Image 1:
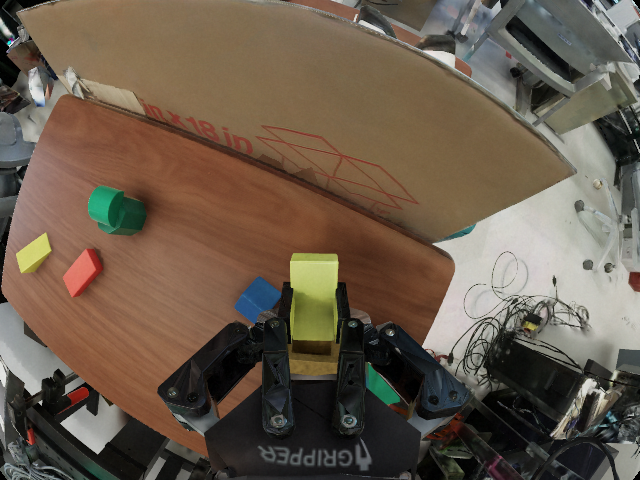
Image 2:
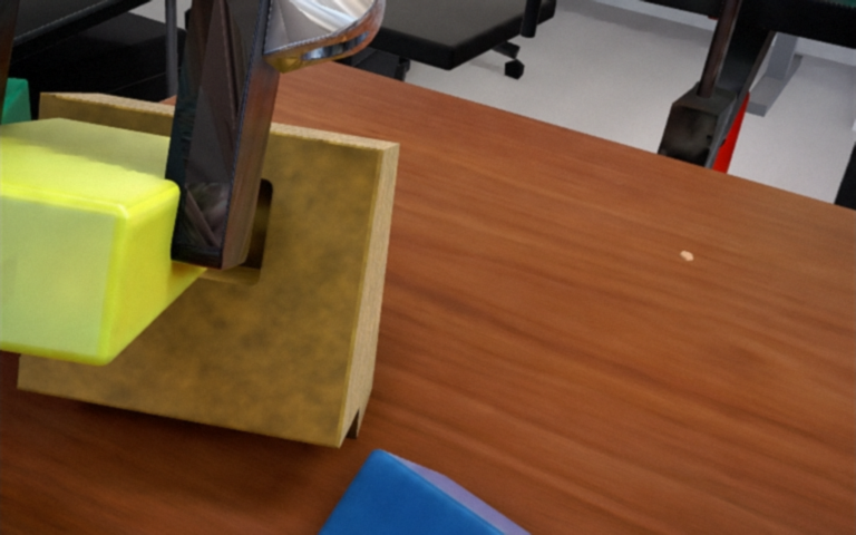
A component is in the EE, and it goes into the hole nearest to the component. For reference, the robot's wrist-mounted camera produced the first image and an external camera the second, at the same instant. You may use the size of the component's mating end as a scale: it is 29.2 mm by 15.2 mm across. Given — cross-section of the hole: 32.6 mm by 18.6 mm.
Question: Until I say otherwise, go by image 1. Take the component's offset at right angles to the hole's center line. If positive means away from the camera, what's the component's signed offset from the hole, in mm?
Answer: -8.1 mm

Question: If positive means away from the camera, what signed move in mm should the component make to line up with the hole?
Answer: +8.1 mm

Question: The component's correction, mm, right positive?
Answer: 0.6 mm

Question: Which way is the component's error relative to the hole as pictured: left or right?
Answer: Left

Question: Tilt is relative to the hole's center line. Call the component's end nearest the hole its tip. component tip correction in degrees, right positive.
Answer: -6

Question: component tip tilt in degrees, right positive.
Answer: 6

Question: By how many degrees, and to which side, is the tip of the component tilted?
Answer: 6° to the right
